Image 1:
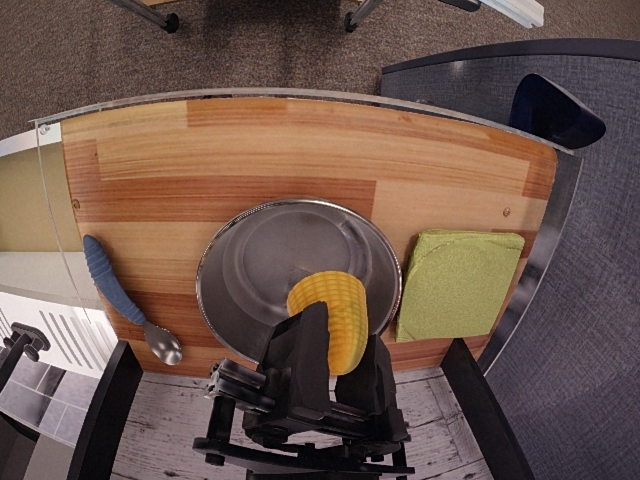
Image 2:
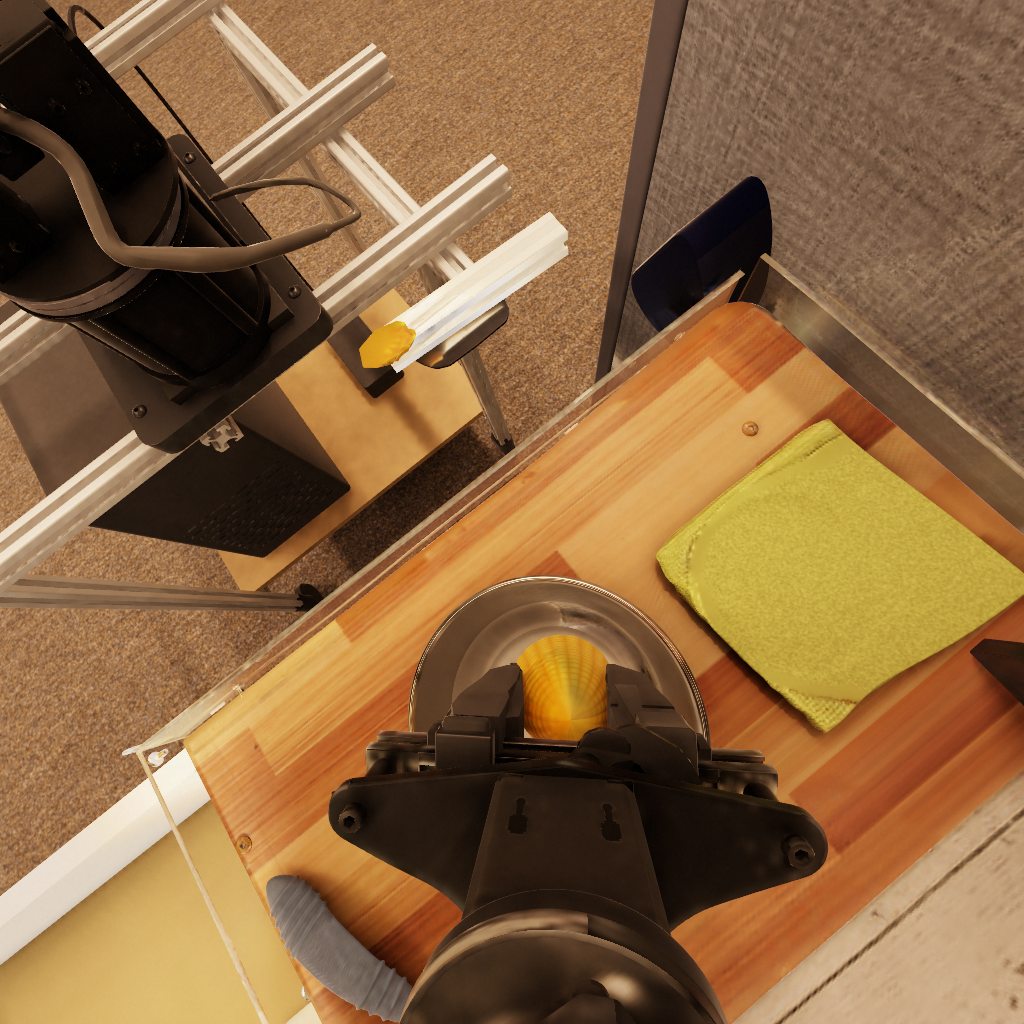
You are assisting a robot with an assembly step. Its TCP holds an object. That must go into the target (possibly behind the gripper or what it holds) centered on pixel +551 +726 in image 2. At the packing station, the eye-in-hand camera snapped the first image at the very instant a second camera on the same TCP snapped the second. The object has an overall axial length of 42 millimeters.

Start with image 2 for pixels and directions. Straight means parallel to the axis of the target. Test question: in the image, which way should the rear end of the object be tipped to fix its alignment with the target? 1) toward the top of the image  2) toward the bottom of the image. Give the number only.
1

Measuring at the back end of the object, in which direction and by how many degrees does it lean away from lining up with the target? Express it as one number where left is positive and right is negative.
-5°

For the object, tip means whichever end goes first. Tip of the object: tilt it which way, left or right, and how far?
5° to the right

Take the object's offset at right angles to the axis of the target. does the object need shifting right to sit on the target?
no

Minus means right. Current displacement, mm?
-4.8 mm

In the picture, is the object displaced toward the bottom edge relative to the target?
No

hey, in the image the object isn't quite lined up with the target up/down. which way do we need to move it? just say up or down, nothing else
down

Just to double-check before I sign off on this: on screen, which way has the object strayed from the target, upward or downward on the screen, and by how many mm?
Upward, 14.5 mm
